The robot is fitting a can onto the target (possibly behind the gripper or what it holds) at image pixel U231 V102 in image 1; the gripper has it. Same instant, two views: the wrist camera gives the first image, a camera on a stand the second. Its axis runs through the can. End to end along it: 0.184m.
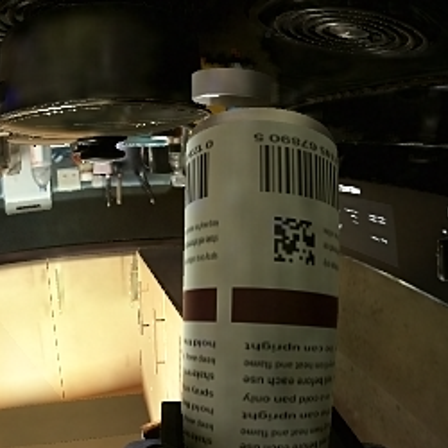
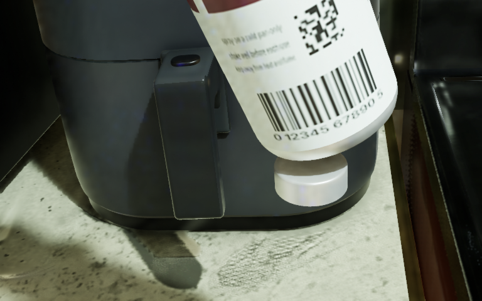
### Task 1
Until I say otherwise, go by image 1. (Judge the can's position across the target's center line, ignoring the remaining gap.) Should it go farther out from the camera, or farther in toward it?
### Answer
Farther in toward the camera, 10.4 mm.
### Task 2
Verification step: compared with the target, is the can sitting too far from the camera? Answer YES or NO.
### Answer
YES
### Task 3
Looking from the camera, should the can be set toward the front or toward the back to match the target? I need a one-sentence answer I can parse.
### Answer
It should be set toward the front.
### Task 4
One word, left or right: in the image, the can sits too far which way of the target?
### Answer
right
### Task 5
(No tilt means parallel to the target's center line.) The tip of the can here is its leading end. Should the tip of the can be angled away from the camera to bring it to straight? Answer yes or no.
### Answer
no
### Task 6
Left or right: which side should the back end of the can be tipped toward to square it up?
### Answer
Left
